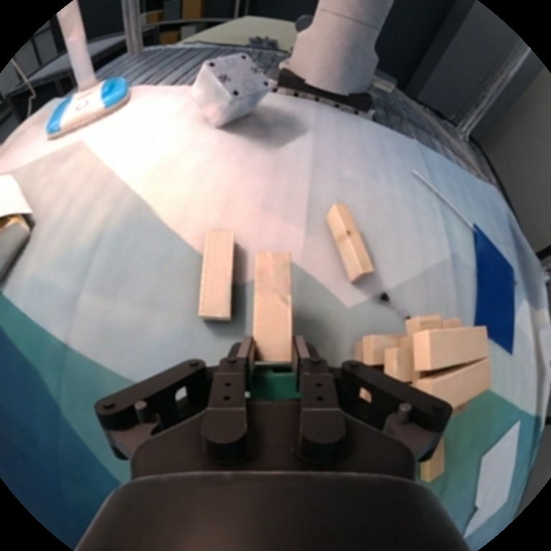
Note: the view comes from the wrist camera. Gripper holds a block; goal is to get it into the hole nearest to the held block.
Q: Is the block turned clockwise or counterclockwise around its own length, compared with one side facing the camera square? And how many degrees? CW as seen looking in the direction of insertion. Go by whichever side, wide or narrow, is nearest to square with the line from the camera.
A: Clockwise, 5°

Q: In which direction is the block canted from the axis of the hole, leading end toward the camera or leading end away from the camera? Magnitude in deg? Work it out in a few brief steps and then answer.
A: If it were straight, the block would be seen about 78° from end-on
It's seen about 89° from end-on
Its tail end leans 89 - 78 = 11° away from the camera, so its leading end points toward the camera
So: Toward, 11°

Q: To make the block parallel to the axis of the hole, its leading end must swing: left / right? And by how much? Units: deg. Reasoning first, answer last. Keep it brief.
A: Leading end at [273, 361]
50 mm back along its center line: [273, 288]
If it were straight, that would be at [274, 285]
The difference has a component of 1.6 px left
At about 1.48 px/mm, that's 1.6 / 1.48 = 1.1 mm
Its tail end leans asin(1.1 / 50) = 1° that way, so its leading end points right
So: Left, 1°

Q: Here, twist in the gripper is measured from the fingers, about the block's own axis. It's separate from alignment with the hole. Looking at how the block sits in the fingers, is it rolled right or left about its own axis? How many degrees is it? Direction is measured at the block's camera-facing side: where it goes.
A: Left, 5°

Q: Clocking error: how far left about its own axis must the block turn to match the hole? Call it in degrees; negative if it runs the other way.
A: -13

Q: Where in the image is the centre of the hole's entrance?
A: [291, 369]

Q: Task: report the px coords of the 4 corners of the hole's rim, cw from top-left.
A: [270, 367], [307, 366], [314, 371], [274, 373]

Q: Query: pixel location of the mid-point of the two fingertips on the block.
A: [273, 353]

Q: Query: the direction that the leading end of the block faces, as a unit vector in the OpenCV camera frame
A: [-0.01, 0.94, -0.35]

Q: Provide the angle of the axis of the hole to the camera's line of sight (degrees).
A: 76°

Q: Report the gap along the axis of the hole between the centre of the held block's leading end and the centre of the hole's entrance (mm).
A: 4.7 mm

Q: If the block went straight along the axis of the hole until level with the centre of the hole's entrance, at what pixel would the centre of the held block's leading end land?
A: [272, 368]

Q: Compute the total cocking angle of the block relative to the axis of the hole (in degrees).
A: 11°
